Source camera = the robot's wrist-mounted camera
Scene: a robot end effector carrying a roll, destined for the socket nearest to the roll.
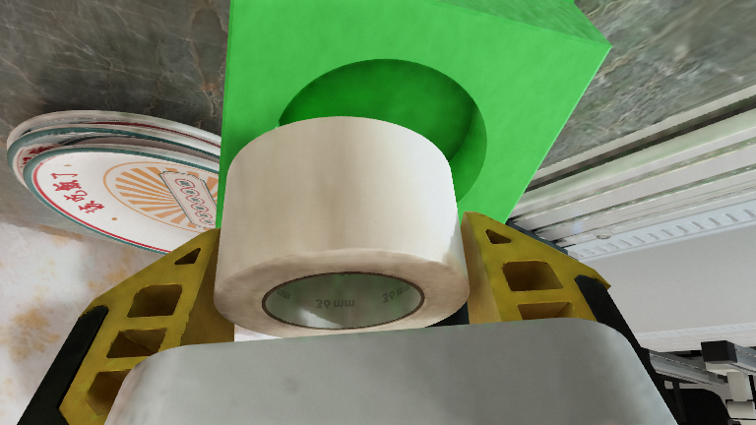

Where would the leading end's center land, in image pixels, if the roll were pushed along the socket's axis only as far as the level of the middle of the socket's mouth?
(340, 166)
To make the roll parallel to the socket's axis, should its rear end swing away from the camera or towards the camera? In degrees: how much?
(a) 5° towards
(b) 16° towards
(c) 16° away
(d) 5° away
b
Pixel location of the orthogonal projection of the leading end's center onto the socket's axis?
(383, 181)
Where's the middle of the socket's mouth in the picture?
(380, 158)
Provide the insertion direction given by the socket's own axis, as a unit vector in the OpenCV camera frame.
[-0.06, -0.69, 0.73]
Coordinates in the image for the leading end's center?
(341, 189)
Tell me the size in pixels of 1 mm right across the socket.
3.2
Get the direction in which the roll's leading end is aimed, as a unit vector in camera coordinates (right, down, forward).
[-0.06, -0.86, 0.51]
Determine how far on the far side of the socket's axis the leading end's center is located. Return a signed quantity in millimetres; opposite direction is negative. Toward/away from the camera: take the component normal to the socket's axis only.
2.2
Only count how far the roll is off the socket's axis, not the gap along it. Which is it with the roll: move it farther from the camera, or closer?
Move it closer to the camera, 2.2 mm.
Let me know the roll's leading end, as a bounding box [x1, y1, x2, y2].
[226, 115, 450, 239]
